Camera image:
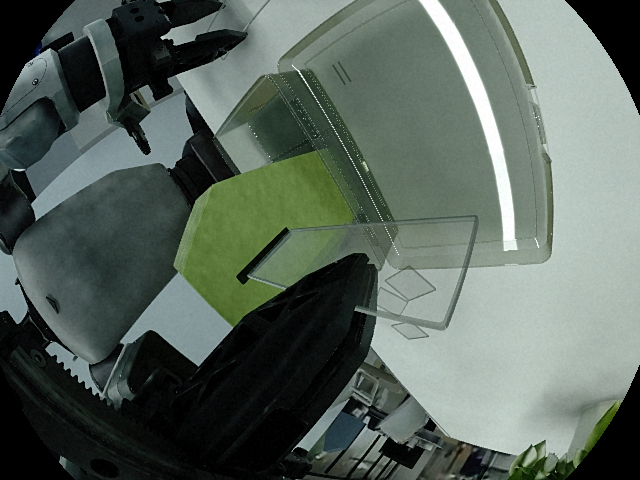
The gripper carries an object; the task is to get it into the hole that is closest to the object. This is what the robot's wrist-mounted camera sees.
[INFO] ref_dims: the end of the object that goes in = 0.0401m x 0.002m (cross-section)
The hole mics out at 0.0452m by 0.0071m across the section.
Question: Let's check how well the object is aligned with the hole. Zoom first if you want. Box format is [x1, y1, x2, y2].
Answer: [150, 120, 510, 480]
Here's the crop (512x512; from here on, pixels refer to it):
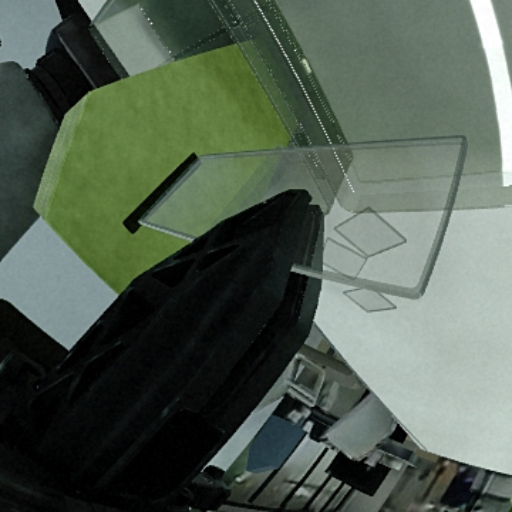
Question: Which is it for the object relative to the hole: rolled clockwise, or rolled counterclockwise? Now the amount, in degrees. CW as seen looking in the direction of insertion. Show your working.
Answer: Across its leading end, its midline runs from (139, 222) to (201, 156)
Matched to the hole, that would run from (138, 221) to (202, 157)
So it's rolled about 2° counterclockwise
So: Counterclockwise, 2 degrees
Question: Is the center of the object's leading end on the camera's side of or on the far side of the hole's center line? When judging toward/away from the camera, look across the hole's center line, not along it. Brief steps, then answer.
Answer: Leading end at (171, 188), hole at (164, 191)
Gap along the axis ≈ 3.0 mm
Pushed straight in, it lands at (168, 187)
Its miss has a component of 3.8 px away from the camera
Scale that way ≈ 2.08 px/mm
Offset = 3.8 / 2.08 = 1.8 mm
So: Far side
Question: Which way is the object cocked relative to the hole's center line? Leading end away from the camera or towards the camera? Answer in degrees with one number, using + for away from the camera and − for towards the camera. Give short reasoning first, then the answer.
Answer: Leading end at (171, 188)
50 mm back along its center line: (248, 193)
If it were straight, that would be at (250, 193)
The difference has a component of 2.3 px towards the camera
At about 2.53 px/mm, that's 2.3 / 2.53 = 0.9 mm
Its back end leans asin(0.9 / 50) = 1° that way, so its leading end points away from the camera
So: 1
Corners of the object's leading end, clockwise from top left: (199, 154), (202, 158), (141, 224), (137, 220)
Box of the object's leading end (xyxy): [137, 154, 202, 224]
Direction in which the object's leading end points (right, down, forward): [-0.63, 0.01, 0.78]
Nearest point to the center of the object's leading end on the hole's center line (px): (167, 191)
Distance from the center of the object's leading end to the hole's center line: 2.5 mm
